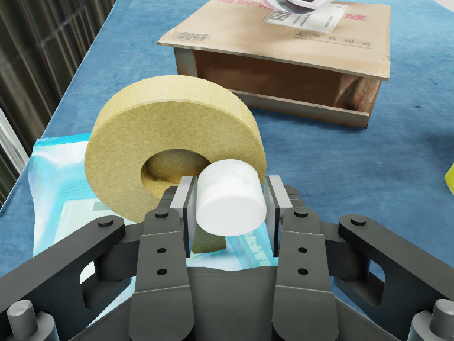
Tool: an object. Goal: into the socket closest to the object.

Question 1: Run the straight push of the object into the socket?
No. Swing the object's tail end 2° to the near side, pivoting on its leading end. Move the object 25 mm left. Then guide it straight in.
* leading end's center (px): [228, 180]
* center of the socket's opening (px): [178, 177]
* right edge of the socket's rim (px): [215, 175]
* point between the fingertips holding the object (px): [230, 199]
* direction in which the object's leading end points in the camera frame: [-0.07, -0.72, 0.69]
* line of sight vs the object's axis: 48°
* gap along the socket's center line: 3 mm
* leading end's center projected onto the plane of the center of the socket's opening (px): [227, 176]
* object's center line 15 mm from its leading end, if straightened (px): [230, 202]
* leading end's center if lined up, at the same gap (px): [178, 181]
